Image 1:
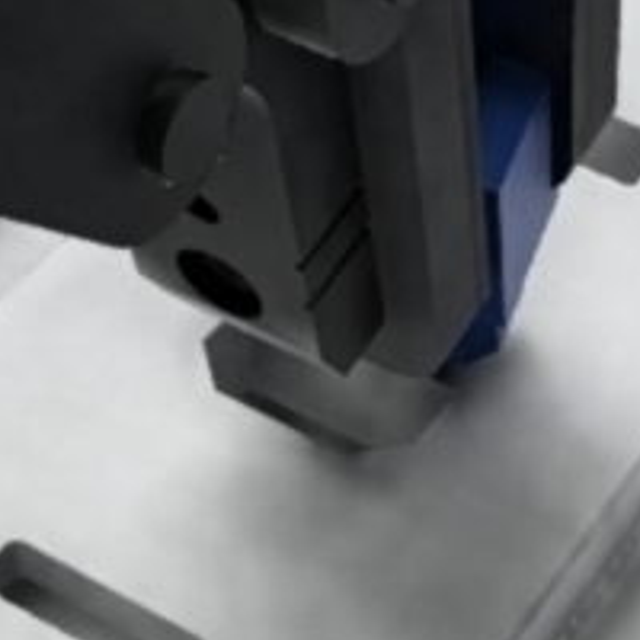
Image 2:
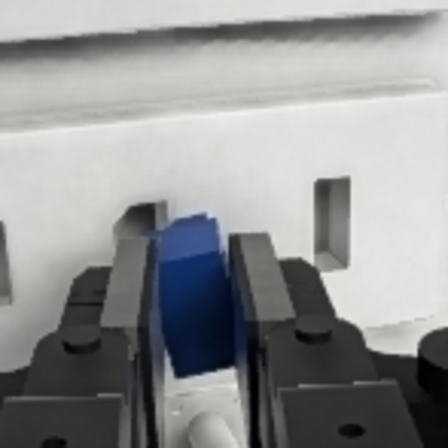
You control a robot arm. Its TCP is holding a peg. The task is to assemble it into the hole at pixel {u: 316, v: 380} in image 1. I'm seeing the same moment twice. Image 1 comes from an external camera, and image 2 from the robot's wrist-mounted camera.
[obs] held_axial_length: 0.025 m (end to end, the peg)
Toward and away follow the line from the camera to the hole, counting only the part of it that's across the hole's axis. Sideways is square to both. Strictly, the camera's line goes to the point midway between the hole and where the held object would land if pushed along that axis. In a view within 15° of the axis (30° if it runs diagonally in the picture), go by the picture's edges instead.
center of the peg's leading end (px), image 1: [404, 303]
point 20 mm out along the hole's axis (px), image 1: [326, 176]
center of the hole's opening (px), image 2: [141, 252]
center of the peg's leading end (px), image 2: [194, 258]
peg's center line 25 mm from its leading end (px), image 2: [197, 315]
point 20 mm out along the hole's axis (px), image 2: [165, 295]
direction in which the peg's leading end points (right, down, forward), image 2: [-0.05, -0.27, 0.96]
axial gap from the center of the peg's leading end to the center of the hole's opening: 1.5 mm
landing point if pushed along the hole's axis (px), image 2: [192, 255]
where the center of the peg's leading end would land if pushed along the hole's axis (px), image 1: [403, 317]
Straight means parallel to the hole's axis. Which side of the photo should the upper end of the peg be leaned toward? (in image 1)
The right.
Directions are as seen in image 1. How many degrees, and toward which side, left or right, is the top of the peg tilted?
7 degrees, left
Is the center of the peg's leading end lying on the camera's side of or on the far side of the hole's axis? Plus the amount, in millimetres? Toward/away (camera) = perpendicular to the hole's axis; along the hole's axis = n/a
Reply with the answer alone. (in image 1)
far side, 7.4 mm
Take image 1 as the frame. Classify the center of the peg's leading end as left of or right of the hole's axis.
right
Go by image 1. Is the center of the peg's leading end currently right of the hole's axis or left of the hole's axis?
right
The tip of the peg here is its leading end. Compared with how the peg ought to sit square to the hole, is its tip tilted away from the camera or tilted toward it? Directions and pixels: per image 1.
Away from the camera
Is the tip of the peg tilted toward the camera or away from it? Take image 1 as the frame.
away
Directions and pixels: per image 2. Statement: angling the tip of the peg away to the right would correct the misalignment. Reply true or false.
false
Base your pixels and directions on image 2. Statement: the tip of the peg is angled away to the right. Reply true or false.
true
